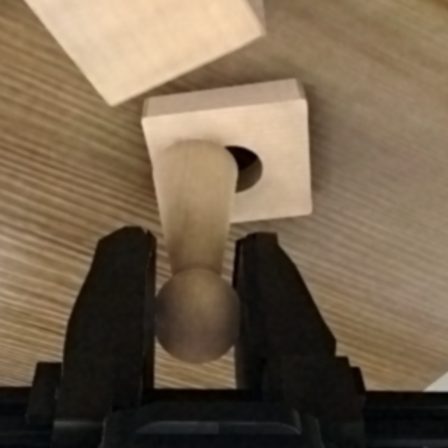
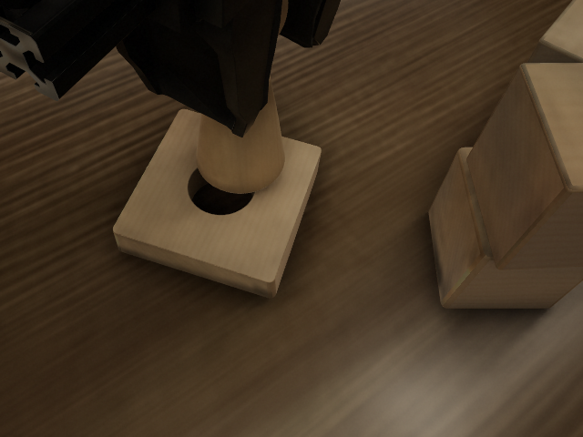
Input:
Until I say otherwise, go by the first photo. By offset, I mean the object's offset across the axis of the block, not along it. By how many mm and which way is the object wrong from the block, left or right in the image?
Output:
11 mm left

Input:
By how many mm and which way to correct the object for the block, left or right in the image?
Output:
11 mm right
